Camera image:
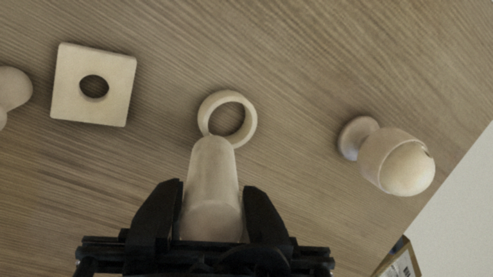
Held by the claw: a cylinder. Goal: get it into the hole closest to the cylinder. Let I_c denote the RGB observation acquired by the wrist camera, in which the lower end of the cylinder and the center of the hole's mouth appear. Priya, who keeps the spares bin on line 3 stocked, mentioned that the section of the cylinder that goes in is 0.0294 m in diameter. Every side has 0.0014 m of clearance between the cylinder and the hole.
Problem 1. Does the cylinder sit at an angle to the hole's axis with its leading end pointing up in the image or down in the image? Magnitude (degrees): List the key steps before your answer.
Leading end at (212, 154)
50 mm back along its center line: (212, 187)
If it were straight, that would be at (234, 192)
The difference has a component of 6.8 px up in the image
At about 1.5 px/mm, that's 6.8 / 1.5 = 4.5 mm
Its tail end leans asin(4.5 / 50) = 5° that way, so its leading end points down in the image
Answer: 5 degrees down
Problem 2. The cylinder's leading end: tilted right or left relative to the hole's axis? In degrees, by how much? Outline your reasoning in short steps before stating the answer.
Leading end at (212, 154)
50 mm back along its center line: (212, 187)
If it were straight, that would be at (234, 192)
The difference has a component of 21.9 px left
At about 1.73 px/mm, that's 21.9 / 1.73 = 12.7 mm
Its tail end leans asin(12.7 / 50) = 15° that way, so its leading end points right
Answer: 15 degrees right
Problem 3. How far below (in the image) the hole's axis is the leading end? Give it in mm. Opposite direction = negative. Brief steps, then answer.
Leading end at (212, 154), hole at (230, 123)
Gap along the axis ≈ 8.5 mm
Pushed straight in, it lands at (210, 149)
Its miss has a component of 22.6 px down in the image
Scale that way ≈ 1.28 px/mm
Offset = 22.6 / 1.28 = 17.7 mm
Answer: 17.7
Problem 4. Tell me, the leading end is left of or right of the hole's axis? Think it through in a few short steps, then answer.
Leading end at (212, 154), hole at (230, 123)
Gap along the axis ≈ 8.5 mm
Pushed straight in, it lands at (210, 149)
Its miss has a component of 21.6 px left
Scale that way ≈ 1.37 px/mm
Offset = 21.6 / 1.37 = 15.8 mm
Answer: left
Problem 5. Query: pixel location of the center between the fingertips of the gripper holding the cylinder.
(212, 200)
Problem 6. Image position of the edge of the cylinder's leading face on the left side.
(191, 155)
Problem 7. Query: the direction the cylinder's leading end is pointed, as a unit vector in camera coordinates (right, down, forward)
[-0.08, -0.33, 0.94]
